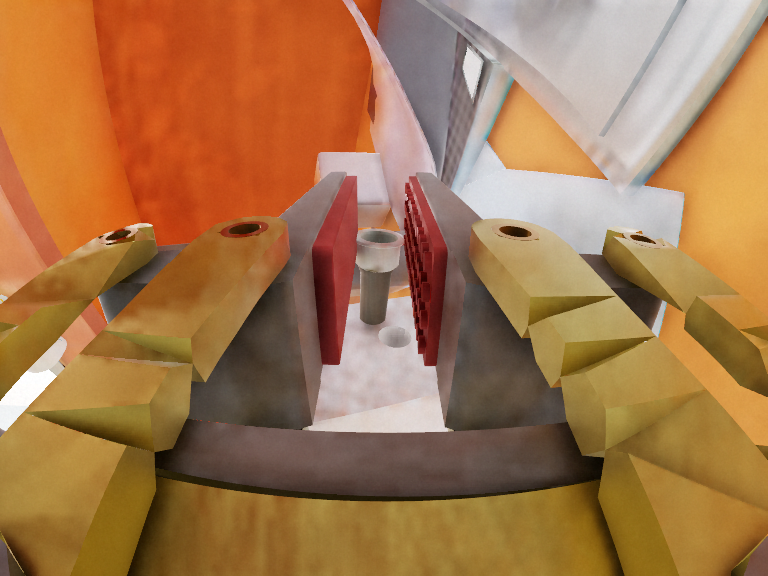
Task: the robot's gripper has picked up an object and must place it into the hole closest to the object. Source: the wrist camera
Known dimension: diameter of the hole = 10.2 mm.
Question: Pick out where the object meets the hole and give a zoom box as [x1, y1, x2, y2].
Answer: [270, 200, 440, 370]
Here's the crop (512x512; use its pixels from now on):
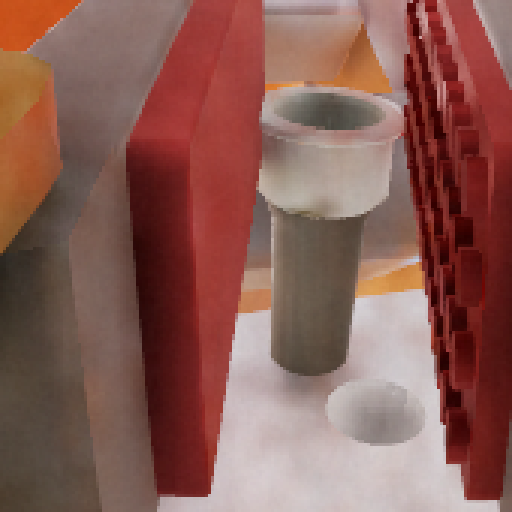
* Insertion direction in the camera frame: [-0.11, 0.83, 0.55]
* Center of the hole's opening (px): (376, 411)
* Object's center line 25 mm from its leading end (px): (326, 134)
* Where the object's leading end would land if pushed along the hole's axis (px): (307, 366)
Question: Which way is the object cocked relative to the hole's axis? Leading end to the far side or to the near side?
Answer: Near side
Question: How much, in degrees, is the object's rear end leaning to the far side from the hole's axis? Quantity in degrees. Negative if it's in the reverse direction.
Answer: 7
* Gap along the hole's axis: 1.1 mm
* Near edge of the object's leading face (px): (303, 379)
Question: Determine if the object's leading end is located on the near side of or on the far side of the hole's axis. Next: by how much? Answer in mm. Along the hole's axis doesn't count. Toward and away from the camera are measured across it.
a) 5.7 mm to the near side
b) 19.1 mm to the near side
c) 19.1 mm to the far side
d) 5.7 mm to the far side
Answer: d
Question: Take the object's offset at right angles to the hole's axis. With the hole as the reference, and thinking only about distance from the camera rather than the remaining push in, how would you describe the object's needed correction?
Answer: Closer to the camera
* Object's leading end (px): (308, 358)
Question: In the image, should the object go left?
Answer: No
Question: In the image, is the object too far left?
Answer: Yes
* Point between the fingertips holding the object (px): (334, 43)
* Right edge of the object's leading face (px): (347, 362)
